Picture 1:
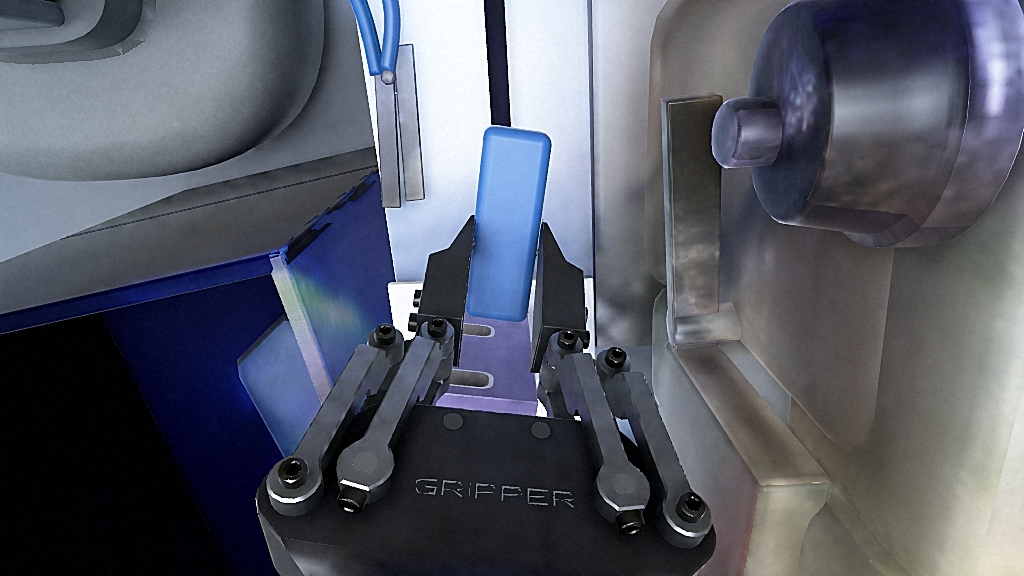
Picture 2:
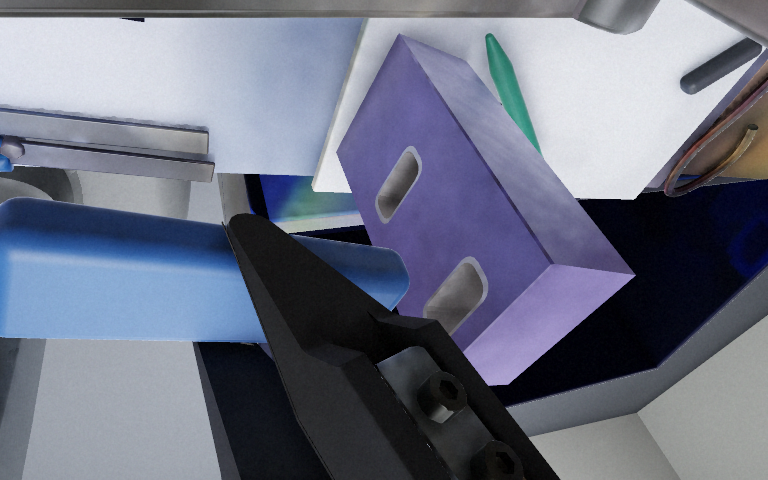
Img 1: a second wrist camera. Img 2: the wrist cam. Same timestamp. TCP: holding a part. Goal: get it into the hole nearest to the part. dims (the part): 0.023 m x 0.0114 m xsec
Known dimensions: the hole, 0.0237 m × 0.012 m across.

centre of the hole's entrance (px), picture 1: (459, 377)
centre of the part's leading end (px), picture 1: (495, 317)
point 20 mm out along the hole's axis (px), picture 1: (464, 332)
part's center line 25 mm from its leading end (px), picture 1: (504, 252)
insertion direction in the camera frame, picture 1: [-0.12, 0.93, 0.34]
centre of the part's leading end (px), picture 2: (386, 298)
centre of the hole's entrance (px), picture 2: (453, 301)
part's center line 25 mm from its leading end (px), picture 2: (274, 289)
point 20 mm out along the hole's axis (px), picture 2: (392, 297)
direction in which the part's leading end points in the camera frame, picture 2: [0.83, 0.13, 0.54]
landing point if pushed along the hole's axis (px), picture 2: (492, 305)
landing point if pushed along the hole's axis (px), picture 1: (486, 392)
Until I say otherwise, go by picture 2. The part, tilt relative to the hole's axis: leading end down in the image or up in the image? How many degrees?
1° down
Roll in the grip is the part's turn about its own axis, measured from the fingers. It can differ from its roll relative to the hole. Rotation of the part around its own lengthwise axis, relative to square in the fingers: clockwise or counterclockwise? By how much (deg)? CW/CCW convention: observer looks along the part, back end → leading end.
1° counterclockwise
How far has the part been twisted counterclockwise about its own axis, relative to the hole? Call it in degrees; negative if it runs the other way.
1
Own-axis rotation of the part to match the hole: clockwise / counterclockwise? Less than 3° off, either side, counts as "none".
none
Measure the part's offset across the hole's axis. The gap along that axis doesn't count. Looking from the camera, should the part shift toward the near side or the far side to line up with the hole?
Far side
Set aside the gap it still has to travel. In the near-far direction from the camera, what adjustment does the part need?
Move it farther from the camera.
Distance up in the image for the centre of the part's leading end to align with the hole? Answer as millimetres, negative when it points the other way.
0
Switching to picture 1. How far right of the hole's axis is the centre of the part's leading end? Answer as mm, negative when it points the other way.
11
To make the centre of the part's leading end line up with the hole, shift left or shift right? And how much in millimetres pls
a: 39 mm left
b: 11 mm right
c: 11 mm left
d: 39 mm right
c
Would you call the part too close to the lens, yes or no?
Yes
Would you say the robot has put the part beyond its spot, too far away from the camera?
No
